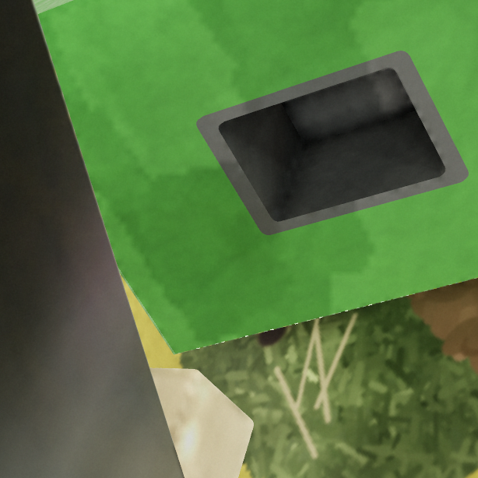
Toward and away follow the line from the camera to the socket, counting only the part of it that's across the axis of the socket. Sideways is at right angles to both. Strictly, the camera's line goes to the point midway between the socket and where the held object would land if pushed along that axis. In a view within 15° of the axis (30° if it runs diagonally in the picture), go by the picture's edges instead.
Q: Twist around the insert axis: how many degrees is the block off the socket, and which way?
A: 6°, clockwise
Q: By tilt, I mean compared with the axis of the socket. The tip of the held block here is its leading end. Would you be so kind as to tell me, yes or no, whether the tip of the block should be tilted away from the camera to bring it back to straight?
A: Yes
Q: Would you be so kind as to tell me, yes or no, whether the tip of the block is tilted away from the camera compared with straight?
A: No
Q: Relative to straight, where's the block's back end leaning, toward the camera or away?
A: It's leaning away from the camera.
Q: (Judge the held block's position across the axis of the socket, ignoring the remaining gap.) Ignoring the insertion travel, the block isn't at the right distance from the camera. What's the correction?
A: Bring it closer to the camera.
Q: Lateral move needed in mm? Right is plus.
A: 11.0 mm
